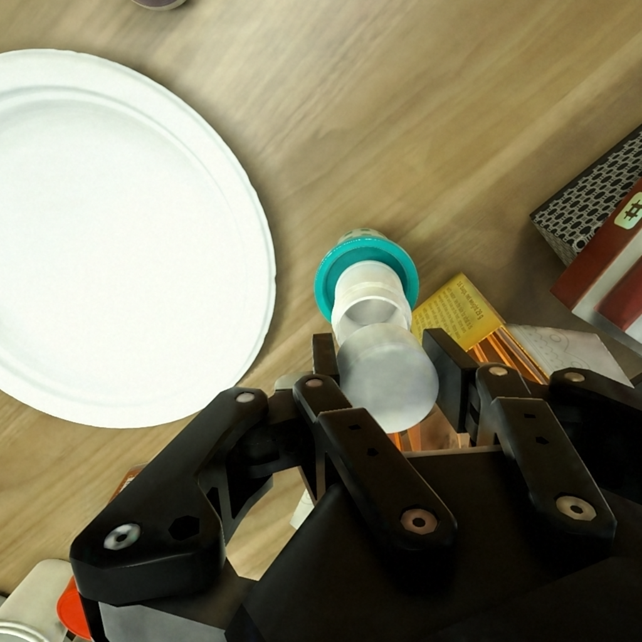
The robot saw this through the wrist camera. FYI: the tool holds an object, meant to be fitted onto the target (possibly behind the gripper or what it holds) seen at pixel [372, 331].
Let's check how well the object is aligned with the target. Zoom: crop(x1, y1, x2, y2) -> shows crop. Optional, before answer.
crop(280, 250, 440, 410)
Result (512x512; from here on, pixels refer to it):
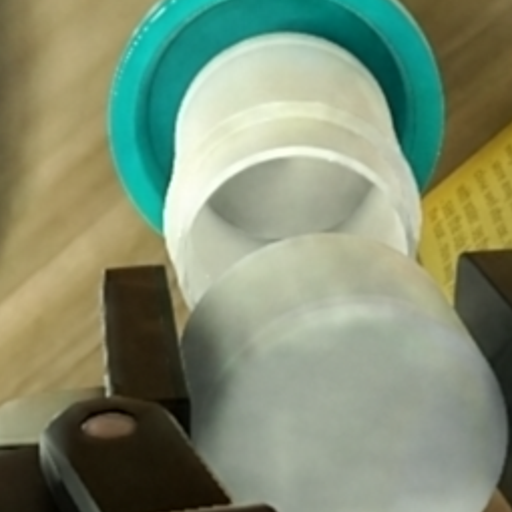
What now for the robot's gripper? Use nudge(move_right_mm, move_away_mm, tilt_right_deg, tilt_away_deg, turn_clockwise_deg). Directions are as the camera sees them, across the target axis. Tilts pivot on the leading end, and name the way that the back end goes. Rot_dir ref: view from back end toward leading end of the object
nudge(-0.7, -5.0, -7, 1, 0)
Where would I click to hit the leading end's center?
(317, 367)
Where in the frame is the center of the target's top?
(296, 261)
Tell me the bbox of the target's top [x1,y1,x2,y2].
[175, 148, 417, 368]
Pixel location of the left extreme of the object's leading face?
(175, 394)
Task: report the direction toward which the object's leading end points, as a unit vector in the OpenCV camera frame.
[-0.07, -0.35, 0.93]
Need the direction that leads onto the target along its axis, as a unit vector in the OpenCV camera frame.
[0.05, -0.38, 0.92]
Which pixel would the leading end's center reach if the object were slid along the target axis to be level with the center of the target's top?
(307, 296)
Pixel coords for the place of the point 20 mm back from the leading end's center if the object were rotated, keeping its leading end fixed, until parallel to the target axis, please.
(331, 461)
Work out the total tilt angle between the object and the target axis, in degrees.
7°
